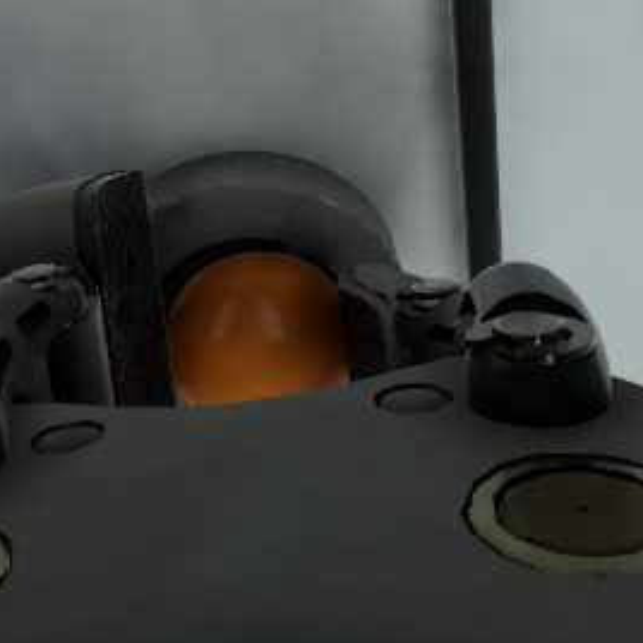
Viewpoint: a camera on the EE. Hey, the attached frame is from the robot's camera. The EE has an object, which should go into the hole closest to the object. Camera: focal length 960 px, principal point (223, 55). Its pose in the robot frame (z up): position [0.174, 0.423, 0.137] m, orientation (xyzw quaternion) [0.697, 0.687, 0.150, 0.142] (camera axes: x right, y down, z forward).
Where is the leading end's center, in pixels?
(259, 325)
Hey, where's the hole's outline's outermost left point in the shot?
(146, 330)
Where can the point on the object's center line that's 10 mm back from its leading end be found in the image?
(262, 368)
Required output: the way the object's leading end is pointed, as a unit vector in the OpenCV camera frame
[-0.02, -0.39, 0.92]
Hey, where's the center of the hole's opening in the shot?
(248, 324)
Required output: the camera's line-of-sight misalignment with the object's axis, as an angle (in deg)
38.7
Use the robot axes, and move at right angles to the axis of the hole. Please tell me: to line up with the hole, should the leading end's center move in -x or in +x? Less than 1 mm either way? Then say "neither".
+x
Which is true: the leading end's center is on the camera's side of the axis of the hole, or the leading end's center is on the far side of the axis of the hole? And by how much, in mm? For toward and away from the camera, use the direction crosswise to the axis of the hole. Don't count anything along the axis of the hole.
1.6 mm to the camera's side
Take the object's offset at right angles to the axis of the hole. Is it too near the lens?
Yes
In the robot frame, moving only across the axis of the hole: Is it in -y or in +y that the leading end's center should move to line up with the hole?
-y
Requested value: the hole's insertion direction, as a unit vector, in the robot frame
[0.00, 0.00, -1.00]
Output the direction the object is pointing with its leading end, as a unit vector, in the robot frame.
[0.02, 0.00, -1.00]
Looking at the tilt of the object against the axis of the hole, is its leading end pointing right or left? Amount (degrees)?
0.3 degrees left
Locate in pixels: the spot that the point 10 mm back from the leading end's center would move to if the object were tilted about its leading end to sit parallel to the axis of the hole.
(262, 369)
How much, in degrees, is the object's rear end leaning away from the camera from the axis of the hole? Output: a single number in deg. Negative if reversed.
-1.0
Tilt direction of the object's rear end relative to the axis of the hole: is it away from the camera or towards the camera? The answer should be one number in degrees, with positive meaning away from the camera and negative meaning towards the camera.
-1.0
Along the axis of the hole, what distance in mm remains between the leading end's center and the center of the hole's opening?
2.5 mm
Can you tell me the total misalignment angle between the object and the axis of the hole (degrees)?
1.0
